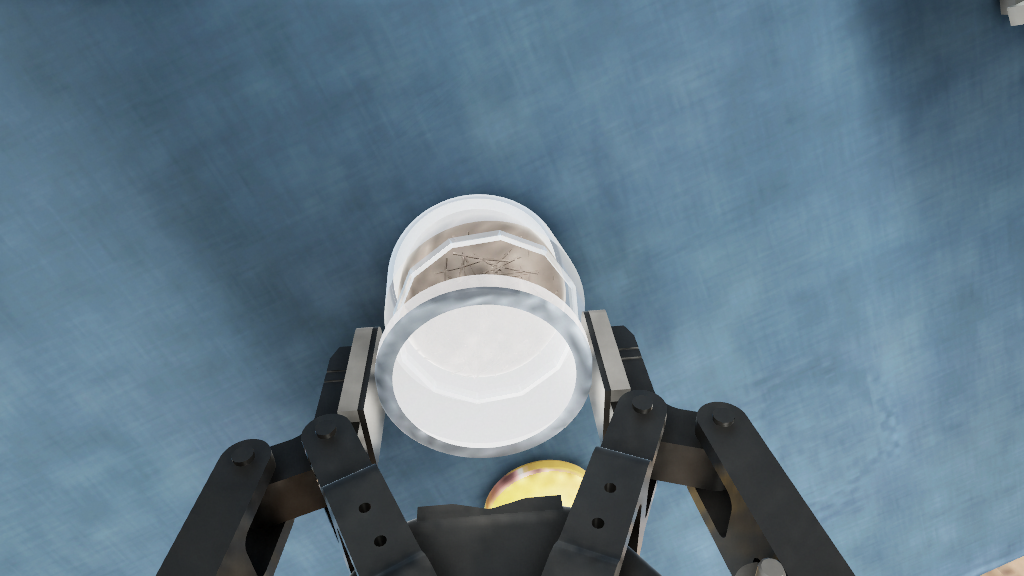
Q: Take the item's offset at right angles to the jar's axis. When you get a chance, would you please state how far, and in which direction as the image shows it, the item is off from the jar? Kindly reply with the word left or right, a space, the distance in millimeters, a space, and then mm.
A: left 4.0 mm
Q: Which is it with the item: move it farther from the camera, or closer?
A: Move it closer to the camera, 9.6 mm.
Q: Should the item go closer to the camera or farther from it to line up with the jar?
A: Closer
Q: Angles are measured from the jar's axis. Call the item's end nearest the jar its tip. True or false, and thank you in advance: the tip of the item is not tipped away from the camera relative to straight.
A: True
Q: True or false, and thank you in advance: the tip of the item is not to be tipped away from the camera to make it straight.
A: False
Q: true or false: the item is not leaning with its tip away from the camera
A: true
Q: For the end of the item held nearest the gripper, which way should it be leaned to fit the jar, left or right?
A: right
